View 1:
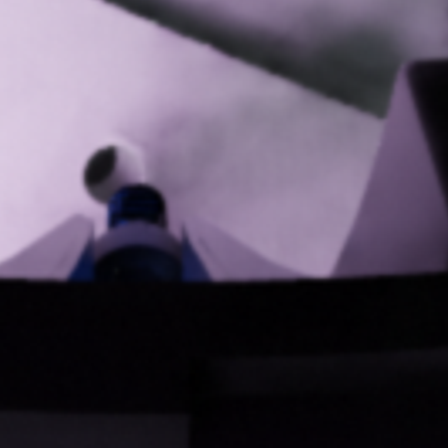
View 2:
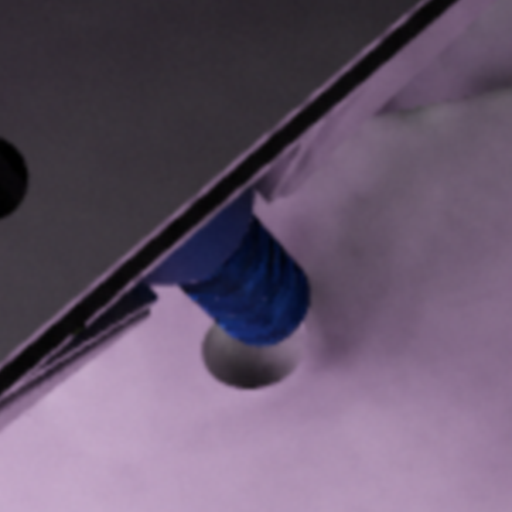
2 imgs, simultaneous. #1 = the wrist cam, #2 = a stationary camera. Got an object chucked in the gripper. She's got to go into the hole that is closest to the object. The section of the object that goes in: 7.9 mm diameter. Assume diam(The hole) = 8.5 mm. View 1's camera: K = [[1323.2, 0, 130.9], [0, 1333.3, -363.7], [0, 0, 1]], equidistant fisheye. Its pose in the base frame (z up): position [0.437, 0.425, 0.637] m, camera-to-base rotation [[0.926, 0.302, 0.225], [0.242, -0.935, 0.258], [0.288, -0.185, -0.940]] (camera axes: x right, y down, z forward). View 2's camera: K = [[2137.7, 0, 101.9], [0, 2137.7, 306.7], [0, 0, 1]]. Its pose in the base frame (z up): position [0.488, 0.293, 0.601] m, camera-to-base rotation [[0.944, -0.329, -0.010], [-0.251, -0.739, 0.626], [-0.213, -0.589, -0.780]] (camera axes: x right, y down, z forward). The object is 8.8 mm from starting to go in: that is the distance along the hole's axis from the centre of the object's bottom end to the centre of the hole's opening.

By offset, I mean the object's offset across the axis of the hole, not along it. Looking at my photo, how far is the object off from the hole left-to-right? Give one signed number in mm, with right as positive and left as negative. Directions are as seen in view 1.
+0.7 mm
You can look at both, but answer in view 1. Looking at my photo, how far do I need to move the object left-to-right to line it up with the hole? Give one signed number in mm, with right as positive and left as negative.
-0.7 mm
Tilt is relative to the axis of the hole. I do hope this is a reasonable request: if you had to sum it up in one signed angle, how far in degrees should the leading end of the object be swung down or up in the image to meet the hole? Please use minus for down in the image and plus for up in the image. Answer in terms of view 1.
-8°
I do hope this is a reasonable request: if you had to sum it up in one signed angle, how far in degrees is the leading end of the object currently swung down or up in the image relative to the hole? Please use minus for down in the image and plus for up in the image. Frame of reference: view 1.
+8°
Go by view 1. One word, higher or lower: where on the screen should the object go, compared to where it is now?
higher
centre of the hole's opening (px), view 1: (114, 175)
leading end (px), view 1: (137, 208)
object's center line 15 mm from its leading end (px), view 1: (137, 250)
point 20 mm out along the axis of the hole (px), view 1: (157, 206)
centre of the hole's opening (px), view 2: (254, 344)
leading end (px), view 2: (263, 300)
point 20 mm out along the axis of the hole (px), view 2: (212, 194)
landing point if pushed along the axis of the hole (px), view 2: (279, 362)
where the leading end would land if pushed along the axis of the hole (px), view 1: (119, 195)
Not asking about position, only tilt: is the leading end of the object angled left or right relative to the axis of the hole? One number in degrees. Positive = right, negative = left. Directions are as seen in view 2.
13
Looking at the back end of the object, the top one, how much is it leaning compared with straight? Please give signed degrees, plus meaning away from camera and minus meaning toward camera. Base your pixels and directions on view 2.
-13°
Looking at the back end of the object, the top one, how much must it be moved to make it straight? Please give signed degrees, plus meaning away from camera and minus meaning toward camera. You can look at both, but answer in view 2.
+13°
